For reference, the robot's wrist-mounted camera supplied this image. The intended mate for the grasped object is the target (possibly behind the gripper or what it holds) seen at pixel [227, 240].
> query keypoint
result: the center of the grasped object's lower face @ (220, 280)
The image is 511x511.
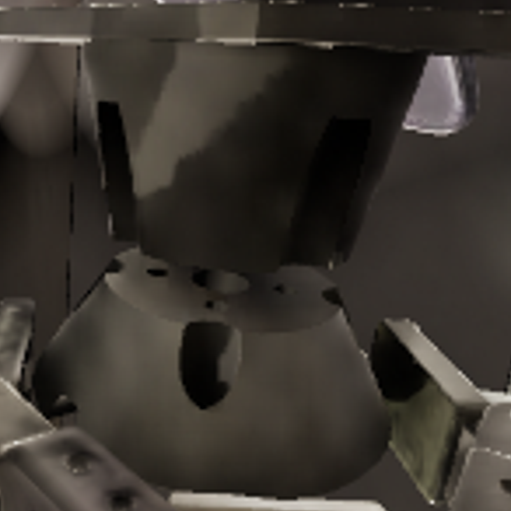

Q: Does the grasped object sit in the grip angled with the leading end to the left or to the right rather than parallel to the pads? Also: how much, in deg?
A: right, 0.1 deg

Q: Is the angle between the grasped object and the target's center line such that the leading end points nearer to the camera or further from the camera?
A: nearer

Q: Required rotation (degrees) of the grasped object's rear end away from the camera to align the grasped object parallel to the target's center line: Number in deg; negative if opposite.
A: -5.5

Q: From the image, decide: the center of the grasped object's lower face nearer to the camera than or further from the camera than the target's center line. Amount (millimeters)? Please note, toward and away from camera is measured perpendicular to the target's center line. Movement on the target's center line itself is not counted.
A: Hard to tell from this view: somewhere between 9 mm nearer and 5 mm further. A closer look or another angle would help.
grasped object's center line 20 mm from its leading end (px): (208, 367)
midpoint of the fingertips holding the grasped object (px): (195, 327)
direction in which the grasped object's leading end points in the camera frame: [0.05, -0.92, -0.38]
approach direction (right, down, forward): [0.04, -0.96, -0.29]
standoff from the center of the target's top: 8 mm
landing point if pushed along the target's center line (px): (224, 243)
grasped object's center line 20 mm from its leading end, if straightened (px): (210, 371)
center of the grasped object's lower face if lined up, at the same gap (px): (223, 276)
